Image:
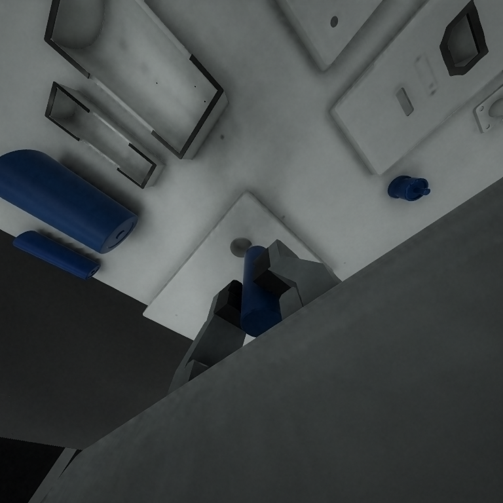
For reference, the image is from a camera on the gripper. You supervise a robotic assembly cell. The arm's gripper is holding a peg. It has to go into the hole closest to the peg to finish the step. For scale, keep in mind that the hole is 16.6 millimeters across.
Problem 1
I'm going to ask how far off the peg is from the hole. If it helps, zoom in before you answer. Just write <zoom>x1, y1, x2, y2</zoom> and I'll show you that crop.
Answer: <zoom>190, 210, 330, 350</zoom>
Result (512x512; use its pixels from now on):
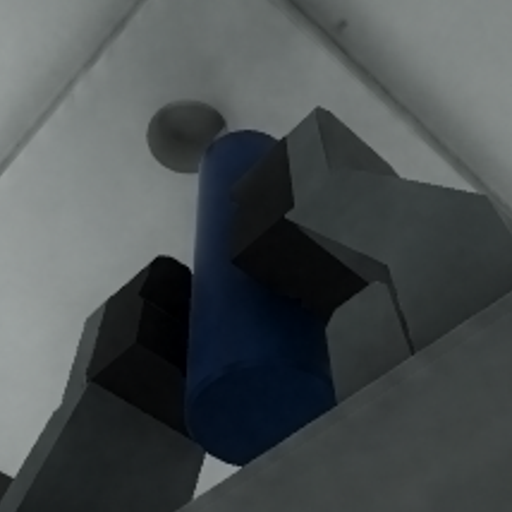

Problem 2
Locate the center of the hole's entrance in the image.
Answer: (188, 138)

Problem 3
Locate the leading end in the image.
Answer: (246, 171)

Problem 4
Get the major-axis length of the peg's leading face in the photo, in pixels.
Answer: 95 px

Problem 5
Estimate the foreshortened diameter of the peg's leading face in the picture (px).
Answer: 82 px

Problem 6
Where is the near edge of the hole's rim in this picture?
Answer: (188, 100)

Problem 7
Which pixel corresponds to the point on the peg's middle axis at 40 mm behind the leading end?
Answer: (259, 348)

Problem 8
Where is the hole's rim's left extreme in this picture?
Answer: (147, 137)

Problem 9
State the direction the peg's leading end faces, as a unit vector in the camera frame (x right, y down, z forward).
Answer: [-0.01, -0.47, 0.88]

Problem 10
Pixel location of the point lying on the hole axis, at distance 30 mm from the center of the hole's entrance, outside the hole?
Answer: (179, 223)

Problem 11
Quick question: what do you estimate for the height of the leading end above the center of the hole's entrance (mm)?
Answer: 20.9 mm

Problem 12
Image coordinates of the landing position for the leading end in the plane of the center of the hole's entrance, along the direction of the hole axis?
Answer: (242, 118)

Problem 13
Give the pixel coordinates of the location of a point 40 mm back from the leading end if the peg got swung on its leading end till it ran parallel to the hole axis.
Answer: (258, 350)

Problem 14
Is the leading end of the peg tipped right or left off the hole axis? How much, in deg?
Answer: 0 degrees

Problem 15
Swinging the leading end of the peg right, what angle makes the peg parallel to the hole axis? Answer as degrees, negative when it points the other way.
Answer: 0

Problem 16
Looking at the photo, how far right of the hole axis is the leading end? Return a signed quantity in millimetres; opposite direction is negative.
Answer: 10.8

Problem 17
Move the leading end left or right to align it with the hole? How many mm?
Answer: Left, 10.8 mm

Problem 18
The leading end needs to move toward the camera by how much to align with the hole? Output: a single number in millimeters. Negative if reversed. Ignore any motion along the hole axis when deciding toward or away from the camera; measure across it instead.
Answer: -4.7

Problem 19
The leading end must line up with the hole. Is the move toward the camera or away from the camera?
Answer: Away
